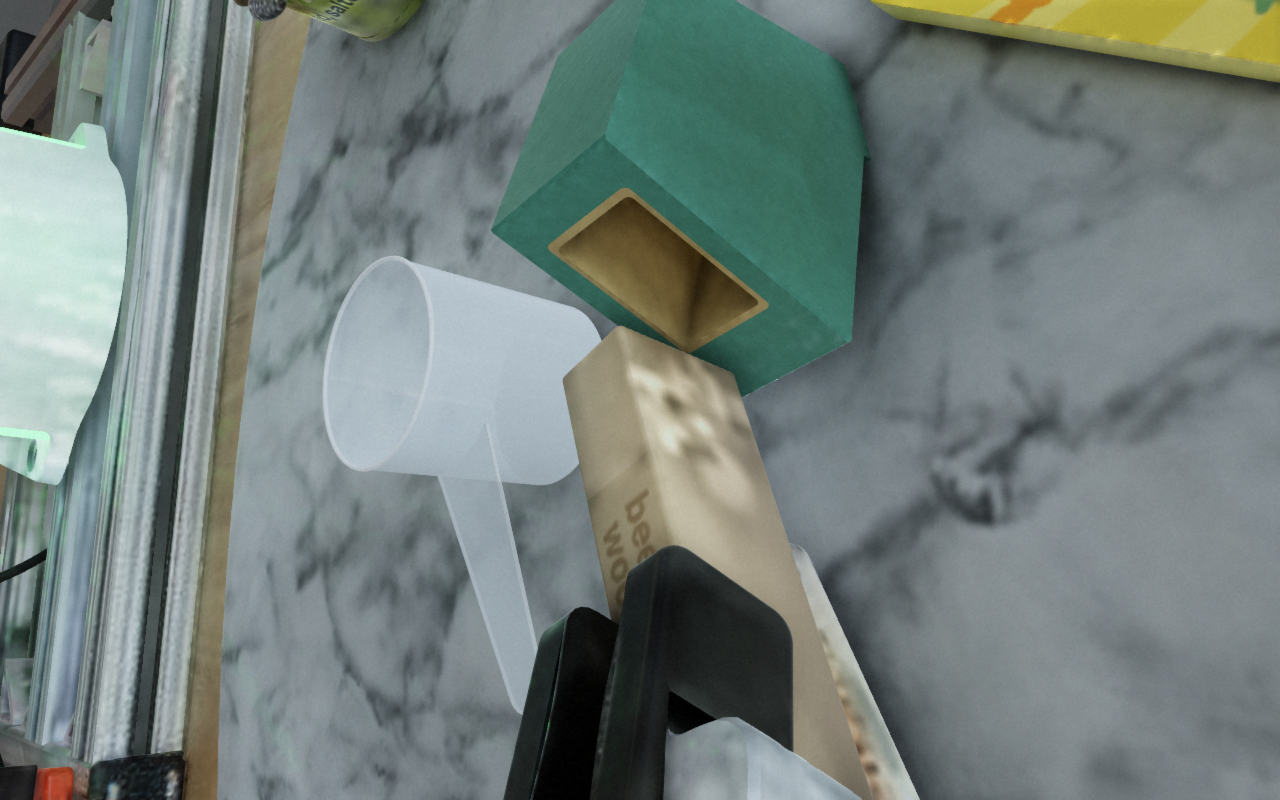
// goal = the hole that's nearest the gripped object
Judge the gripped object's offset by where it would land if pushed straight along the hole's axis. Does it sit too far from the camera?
Yes.
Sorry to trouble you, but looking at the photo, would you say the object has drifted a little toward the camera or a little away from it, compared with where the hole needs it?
away
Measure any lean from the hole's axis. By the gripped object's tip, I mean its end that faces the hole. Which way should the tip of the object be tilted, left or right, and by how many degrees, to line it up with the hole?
Right, 21 degrees
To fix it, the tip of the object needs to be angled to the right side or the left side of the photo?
It needs to be angled to the right side.
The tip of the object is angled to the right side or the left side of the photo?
It is angled to the left side.
